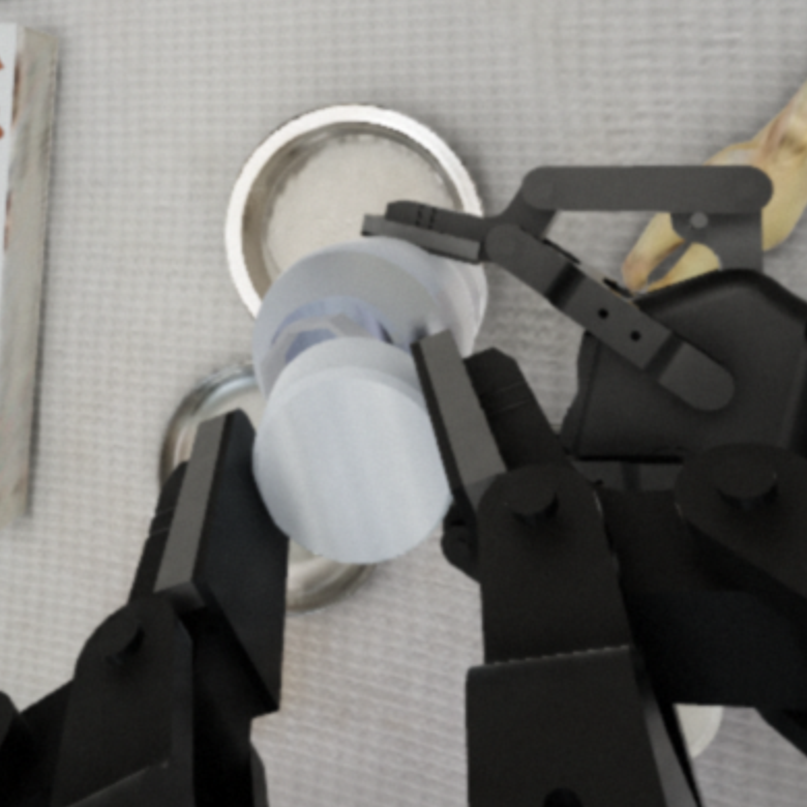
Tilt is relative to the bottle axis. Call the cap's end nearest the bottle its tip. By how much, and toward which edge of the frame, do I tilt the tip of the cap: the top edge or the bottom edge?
7° toward the bottom edge

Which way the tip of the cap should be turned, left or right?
It should be turned to the right.

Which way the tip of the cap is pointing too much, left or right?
It points too much to the left.

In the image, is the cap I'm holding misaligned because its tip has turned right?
No

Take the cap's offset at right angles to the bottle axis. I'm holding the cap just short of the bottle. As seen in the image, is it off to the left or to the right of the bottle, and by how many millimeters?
To the right, 14.4 mm

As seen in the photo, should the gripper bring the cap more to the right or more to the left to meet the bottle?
It should bring it more to the left.

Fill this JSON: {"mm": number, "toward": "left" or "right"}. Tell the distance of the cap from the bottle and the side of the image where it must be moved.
{"mm": 14.4, "toward": "left"}
